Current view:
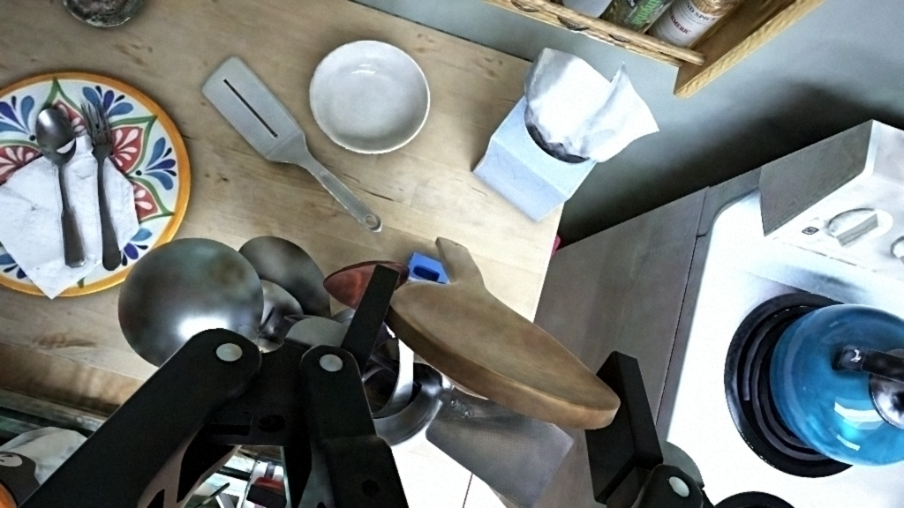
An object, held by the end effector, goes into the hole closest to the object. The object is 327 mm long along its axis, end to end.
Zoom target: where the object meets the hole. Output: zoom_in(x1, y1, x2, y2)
zoom_in(400, 180, 510, 290)
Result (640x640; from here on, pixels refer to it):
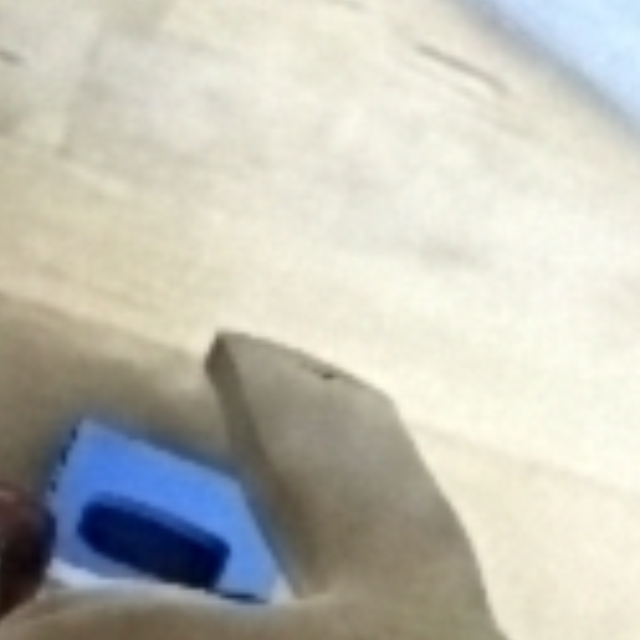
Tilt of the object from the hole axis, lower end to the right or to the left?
right
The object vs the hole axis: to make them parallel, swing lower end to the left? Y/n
yes
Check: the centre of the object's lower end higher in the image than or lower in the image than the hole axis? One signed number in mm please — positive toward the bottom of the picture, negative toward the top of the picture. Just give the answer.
-0.3
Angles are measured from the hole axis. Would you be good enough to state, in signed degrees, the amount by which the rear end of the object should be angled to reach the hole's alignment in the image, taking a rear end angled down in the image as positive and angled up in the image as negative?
-14°
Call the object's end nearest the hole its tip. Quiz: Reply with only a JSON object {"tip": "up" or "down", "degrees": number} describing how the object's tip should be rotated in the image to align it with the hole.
{"tip": "down", "degrees": 14}
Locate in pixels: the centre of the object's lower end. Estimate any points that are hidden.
[297, 380]
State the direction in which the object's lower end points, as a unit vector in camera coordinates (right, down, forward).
[-0.05, -0.11, 0.99]
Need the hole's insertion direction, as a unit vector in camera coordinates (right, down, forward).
[-0.13, 0.13, 0.98]
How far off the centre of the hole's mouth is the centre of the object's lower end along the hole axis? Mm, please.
Unclear from nearly end-on: probably 213 to 280 mm. A look from the side would settle it.
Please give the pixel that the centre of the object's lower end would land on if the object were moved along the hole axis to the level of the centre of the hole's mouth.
[150, 539]
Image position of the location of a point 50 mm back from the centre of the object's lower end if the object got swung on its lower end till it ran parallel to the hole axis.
[352, 320]
